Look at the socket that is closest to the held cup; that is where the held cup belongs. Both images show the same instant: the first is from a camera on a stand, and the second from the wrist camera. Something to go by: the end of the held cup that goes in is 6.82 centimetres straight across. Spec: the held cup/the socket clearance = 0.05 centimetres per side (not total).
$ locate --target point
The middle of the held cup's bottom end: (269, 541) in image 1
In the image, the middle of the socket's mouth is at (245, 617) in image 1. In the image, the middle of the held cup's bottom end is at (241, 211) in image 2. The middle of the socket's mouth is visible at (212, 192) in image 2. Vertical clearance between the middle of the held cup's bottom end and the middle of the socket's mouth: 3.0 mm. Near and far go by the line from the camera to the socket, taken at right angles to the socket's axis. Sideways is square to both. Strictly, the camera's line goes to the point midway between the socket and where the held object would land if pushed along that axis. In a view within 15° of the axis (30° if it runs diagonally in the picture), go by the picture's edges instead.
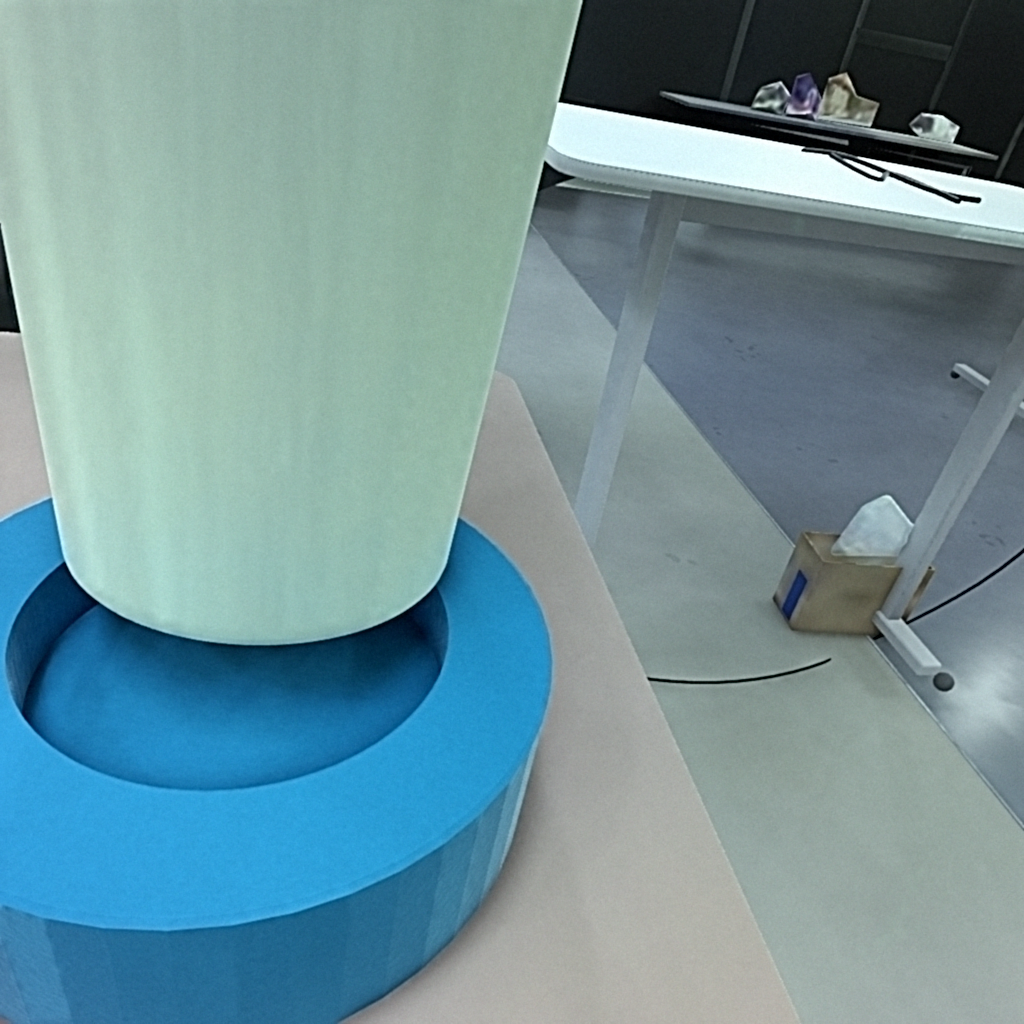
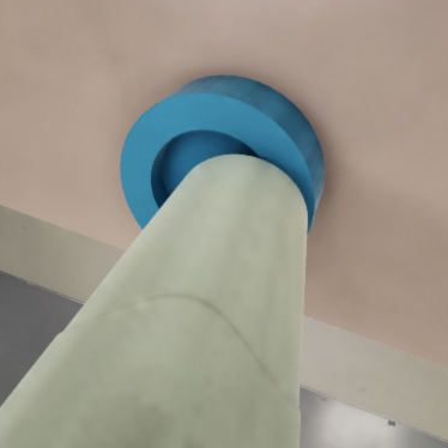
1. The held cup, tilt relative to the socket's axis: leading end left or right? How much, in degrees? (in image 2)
Left, 6 degrees
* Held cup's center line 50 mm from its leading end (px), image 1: (278, 268)
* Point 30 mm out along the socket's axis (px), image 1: (240, 464)
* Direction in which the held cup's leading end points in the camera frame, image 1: [-0.17, 0.88, 0.44]
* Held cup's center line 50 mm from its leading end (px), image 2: (217, 276)
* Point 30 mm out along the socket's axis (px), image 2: (189, 222)
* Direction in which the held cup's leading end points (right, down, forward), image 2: [0.19, -0.46, 0.87]
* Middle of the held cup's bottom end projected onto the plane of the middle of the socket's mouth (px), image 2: (243, 208)
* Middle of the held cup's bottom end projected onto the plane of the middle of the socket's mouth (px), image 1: (269, 554)
